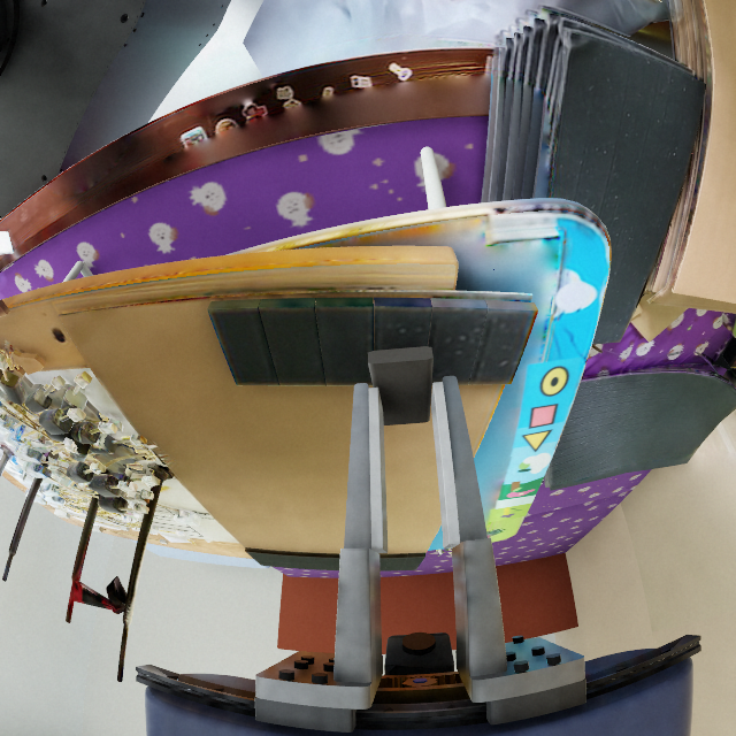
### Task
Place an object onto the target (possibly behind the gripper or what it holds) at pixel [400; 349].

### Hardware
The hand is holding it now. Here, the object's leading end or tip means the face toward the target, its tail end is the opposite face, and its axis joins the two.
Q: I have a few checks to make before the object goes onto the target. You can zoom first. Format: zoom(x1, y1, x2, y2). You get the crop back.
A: zoom(300, 280, 480, 460)
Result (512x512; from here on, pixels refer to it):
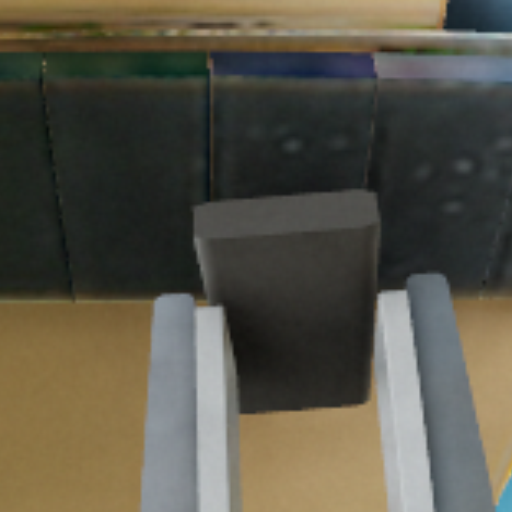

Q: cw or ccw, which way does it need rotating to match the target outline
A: cw

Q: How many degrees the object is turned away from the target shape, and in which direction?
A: 6° counterclockwise

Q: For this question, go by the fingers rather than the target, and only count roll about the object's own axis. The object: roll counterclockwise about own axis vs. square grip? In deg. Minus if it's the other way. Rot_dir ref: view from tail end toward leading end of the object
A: 0

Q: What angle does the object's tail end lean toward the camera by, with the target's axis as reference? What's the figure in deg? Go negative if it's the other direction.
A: -10

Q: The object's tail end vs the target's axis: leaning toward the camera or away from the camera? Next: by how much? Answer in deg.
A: Away, 10 degrees

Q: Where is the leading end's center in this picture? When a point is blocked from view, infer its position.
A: (292, 300)

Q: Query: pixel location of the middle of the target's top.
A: (286, 199)

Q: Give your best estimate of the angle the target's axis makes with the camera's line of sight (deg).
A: 44 degrees

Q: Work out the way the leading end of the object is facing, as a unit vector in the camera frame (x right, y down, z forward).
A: [-0.02, -0.83, 0.56]

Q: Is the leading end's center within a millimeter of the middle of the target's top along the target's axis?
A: No

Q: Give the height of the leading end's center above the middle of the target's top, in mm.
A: 17 mm

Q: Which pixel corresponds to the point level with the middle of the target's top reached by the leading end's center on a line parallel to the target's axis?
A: (284, 199)
